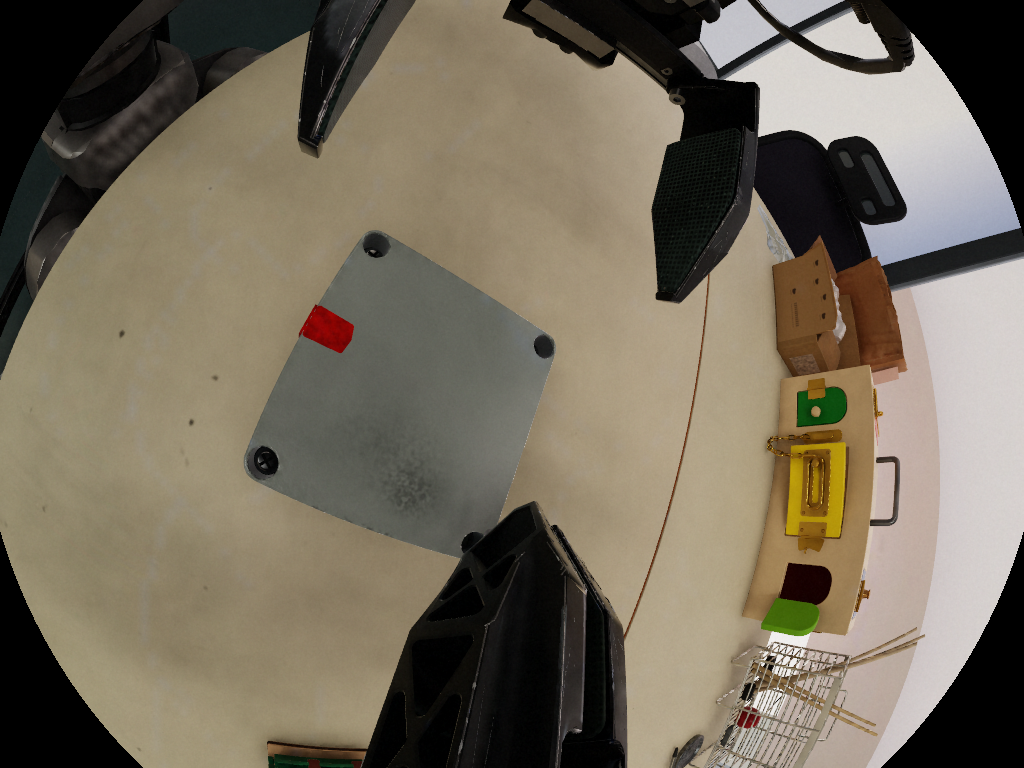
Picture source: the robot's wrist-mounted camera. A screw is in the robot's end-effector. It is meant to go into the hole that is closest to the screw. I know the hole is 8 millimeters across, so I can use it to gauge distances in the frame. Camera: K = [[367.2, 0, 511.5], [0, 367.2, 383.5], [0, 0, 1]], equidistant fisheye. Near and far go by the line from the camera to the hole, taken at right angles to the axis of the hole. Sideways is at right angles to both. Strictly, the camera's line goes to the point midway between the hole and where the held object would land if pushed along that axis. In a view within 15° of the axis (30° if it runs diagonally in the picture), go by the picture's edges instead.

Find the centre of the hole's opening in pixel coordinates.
(474, 545)
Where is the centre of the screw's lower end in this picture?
(488, 535)
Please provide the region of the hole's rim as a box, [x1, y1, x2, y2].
[461, 532, 486, 558]
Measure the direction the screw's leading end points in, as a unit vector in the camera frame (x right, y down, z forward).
[-0.56, 0.18, 0.81]
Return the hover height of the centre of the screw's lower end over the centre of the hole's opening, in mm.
9.2
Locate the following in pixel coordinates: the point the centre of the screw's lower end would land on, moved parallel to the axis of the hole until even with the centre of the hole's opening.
(474, 528)
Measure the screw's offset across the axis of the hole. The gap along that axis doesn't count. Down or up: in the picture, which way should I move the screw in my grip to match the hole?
down
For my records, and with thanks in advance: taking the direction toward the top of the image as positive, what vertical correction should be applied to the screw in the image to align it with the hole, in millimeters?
-4.4 mm
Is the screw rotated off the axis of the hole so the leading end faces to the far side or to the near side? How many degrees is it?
Unclear from this view: probably between 31 degrees to the near side and 3 degrees to the far side. I'd look again from closer, or from another side.
